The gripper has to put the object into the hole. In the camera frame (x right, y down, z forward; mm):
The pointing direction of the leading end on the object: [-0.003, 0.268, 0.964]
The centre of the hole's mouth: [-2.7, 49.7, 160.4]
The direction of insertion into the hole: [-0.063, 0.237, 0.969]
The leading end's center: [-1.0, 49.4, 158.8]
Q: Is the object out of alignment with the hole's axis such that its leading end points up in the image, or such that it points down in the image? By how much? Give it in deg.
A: Down, 2°

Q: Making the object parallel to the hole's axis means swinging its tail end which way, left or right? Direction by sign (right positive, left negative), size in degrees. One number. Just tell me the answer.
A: 3

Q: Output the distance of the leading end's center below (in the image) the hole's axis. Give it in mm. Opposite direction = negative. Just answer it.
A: 0.1

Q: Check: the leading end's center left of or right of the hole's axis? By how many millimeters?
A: Right, 1.6 mm
